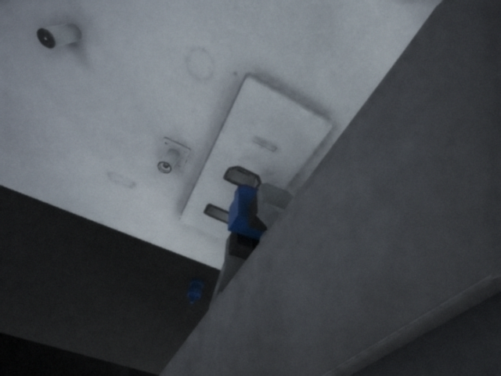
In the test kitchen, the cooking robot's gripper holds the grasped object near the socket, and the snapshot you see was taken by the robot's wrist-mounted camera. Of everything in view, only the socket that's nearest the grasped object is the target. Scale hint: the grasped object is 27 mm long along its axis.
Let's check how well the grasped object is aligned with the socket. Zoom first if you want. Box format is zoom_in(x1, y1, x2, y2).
zoom_in(210, 140, 310, 240)
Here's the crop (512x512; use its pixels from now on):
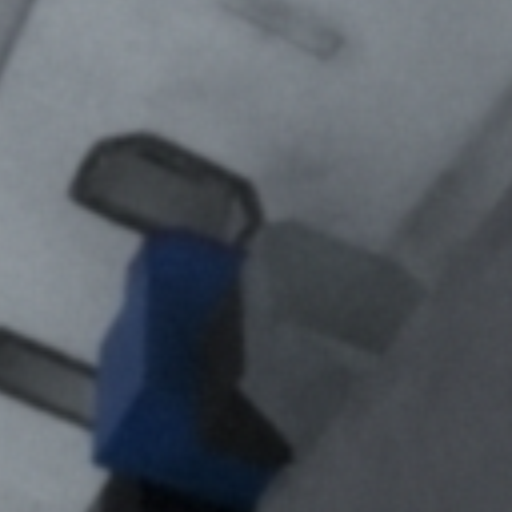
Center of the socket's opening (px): (173, 198)
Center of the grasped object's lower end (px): (215, 269)
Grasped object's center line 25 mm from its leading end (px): (218, 445)
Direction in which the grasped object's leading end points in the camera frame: [-0.01, -0.65, 0.76]
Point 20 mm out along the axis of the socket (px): (149, 306)
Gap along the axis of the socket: 17 mm
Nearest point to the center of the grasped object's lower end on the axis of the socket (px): (153, 285)
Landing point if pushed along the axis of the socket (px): (230, 182)

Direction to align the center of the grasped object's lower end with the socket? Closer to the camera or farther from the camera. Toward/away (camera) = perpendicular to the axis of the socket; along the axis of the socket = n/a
Farther

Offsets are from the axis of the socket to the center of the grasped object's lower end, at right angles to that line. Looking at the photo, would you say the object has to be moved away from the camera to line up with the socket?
Yes

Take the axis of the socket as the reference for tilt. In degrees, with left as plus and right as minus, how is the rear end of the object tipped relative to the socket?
-7°

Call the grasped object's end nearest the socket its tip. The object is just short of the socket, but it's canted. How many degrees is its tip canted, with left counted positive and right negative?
+7°
